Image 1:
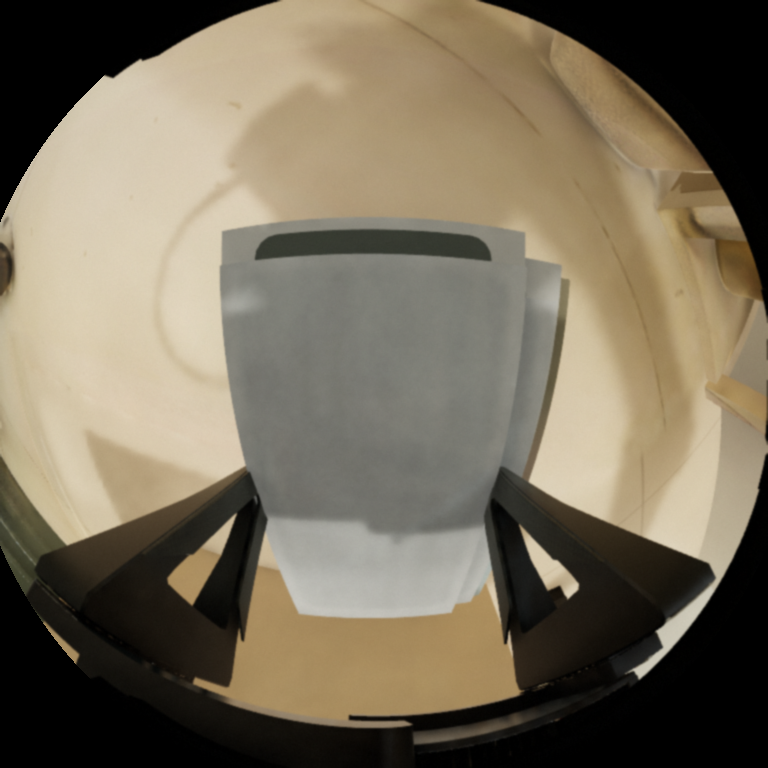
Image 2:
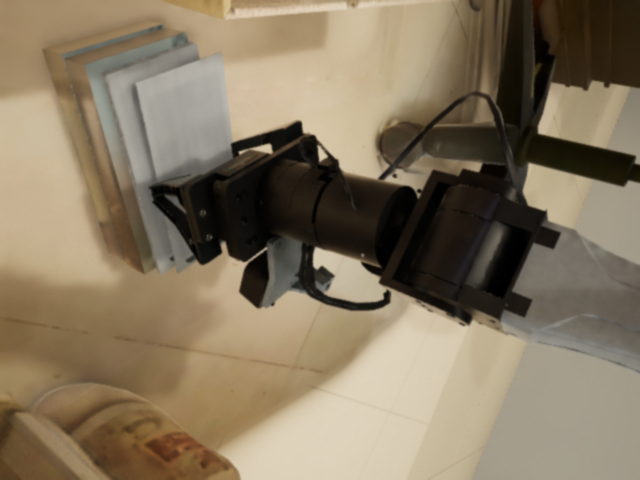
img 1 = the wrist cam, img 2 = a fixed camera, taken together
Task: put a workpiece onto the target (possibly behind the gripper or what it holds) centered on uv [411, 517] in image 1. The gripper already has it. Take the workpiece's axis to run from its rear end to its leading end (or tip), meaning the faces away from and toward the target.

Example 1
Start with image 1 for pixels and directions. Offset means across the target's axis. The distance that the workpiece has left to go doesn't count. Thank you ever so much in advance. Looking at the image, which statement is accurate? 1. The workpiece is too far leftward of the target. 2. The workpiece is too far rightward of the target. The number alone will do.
1
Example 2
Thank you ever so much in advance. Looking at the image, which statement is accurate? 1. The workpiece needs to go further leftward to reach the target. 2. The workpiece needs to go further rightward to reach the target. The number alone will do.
2
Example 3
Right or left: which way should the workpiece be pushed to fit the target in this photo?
It should be pushed to the right.
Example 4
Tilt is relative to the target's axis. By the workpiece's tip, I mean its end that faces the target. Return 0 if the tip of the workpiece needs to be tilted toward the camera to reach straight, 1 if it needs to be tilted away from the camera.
0
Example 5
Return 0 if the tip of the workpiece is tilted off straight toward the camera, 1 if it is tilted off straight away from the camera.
1
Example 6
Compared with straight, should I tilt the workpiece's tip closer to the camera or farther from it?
Closer to the camera.
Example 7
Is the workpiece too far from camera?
No
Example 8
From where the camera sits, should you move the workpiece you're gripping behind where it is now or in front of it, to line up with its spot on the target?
Behind
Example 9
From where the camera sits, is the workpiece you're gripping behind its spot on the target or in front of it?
In front
